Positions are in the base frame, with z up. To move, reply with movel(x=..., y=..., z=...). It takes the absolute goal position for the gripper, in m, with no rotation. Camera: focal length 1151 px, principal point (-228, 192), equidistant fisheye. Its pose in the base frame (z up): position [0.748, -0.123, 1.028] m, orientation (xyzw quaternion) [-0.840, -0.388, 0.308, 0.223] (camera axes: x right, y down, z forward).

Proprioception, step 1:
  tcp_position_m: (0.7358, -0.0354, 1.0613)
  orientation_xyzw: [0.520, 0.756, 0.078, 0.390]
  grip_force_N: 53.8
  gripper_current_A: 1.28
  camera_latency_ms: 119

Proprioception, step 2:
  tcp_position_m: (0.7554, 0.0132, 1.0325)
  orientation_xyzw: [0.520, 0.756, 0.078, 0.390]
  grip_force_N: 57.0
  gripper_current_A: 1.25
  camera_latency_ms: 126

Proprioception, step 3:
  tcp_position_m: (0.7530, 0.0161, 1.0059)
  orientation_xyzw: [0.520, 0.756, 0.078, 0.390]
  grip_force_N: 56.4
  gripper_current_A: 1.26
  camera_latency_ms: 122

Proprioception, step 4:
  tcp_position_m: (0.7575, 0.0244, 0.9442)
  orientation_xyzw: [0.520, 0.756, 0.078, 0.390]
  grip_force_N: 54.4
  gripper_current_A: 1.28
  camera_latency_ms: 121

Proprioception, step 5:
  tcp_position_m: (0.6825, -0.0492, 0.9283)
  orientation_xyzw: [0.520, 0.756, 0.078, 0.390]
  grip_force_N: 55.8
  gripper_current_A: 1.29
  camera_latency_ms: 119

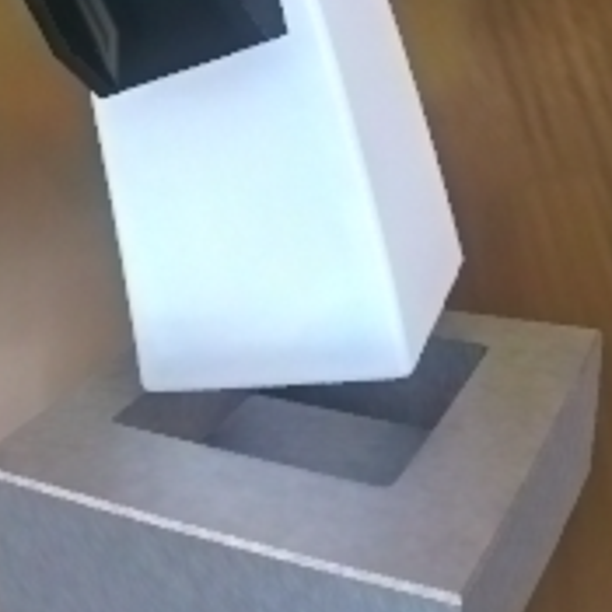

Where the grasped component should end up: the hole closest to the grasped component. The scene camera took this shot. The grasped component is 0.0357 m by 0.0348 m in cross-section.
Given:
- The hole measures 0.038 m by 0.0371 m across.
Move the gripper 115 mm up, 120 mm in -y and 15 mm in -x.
movel(x=0.6675, y=-0.1692, z=1.0433)
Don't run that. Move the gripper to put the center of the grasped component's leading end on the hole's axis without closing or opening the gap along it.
movel(x=0.6856, y=-0.0537, z=0.9320)
